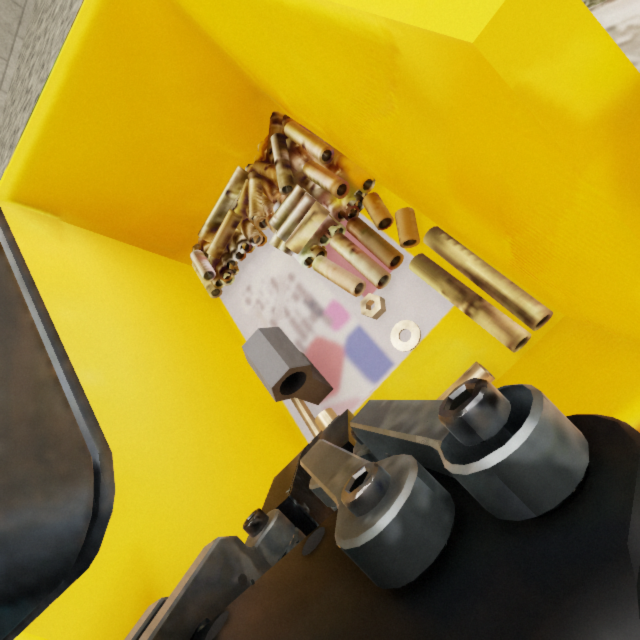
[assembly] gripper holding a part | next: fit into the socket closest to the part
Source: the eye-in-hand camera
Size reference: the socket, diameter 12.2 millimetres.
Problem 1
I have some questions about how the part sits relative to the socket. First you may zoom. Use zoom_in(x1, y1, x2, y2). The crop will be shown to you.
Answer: zoom_in(270, 350, 370, 450)
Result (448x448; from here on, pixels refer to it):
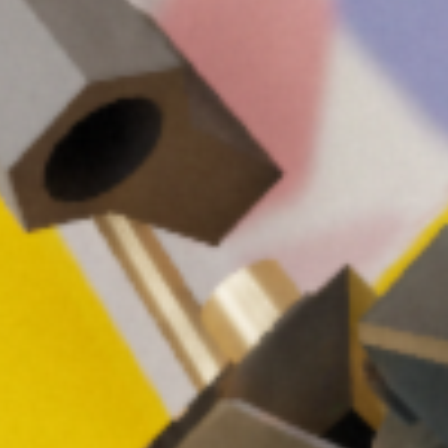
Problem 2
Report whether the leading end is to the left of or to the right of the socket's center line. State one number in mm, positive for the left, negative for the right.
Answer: -1.8
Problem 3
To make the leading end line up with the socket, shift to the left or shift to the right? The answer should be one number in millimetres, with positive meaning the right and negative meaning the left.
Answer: -1.8
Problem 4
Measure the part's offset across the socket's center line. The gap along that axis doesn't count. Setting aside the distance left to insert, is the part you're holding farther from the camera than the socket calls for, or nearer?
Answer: Farther
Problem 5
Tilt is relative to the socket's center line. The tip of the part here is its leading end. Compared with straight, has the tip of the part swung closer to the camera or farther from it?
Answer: closer
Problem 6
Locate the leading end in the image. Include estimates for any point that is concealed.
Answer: (239, 291)
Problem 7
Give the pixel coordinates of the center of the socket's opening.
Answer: (104, 150)
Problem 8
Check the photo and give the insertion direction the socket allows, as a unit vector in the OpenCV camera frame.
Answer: [-0.56, -0.58, 0.60]
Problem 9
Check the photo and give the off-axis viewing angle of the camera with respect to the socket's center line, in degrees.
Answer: 58°
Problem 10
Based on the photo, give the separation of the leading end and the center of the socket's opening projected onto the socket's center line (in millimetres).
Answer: 14.9 mm
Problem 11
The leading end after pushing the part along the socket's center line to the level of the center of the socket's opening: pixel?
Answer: (148, 174)
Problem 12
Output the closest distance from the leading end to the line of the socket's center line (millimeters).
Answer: 8.2 mm
